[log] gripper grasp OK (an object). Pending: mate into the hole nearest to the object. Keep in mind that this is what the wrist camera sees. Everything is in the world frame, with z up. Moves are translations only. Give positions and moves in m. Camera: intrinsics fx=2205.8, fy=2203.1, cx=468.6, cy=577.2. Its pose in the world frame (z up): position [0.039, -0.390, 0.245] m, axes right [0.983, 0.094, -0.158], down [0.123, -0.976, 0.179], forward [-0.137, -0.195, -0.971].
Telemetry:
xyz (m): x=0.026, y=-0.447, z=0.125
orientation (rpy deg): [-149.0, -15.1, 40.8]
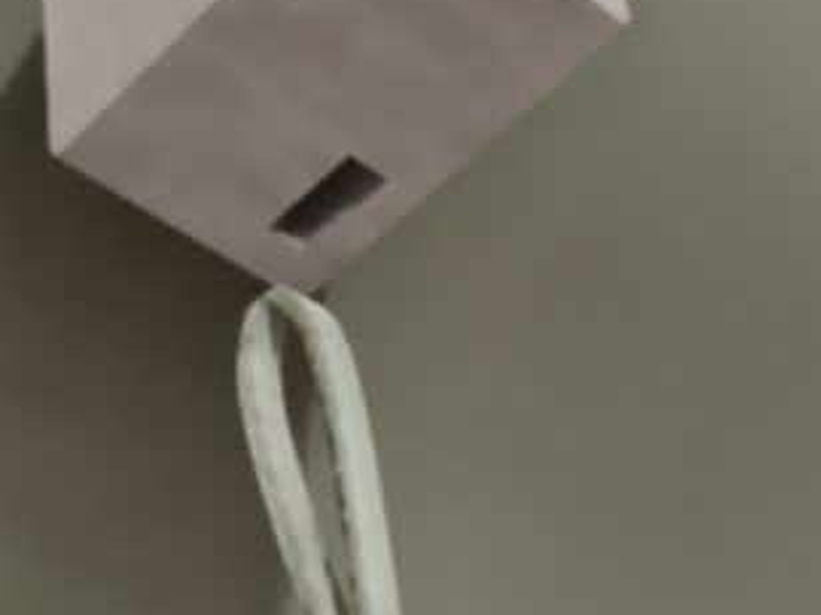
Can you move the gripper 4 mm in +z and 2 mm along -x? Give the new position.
x=0.024, y=-0.447, z=0.129

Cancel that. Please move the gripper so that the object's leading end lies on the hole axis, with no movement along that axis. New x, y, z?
x=0.031, y=-0.450, z=0.120
